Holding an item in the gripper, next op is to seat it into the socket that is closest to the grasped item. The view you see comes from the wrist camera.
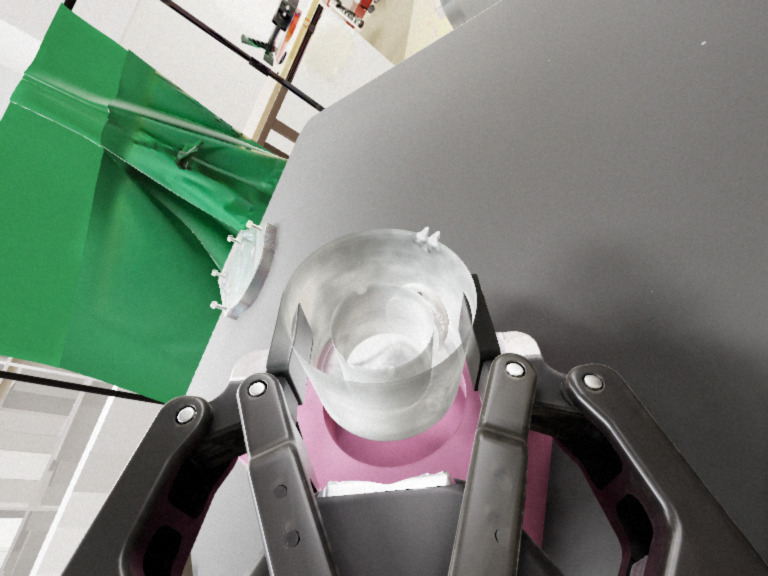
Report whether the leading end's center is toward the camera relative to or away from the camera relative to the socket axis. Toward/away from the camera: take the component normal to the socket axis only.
away

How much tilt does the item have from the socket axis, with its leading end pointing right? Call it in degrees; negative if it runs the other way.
-6.0

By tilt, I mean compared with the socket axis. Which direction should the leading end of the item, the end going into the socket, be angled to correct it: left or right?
right

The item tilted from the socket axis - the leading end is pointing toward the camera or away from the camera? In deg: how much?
7.2° away

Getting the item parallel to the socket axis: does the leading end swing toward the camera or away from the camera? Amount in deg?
7.2° toward

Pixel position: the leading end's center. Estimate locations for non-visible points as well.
[387, 369]

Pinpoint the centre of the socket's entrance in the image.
[392, 391]

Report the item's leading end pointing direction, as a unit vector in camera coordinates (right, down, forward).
[0.07, 0.64, 0.76]

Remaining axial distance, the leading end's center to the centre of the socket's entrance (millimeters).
6.7 mm

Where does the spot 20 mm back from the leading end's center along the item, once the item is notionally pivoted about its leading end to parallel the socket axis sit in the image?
[377, 340]

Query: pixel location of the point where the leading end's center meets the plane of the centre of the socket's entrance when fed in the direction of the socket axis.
[391, 378]

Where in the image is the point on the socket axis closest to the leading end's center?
[389, 382]
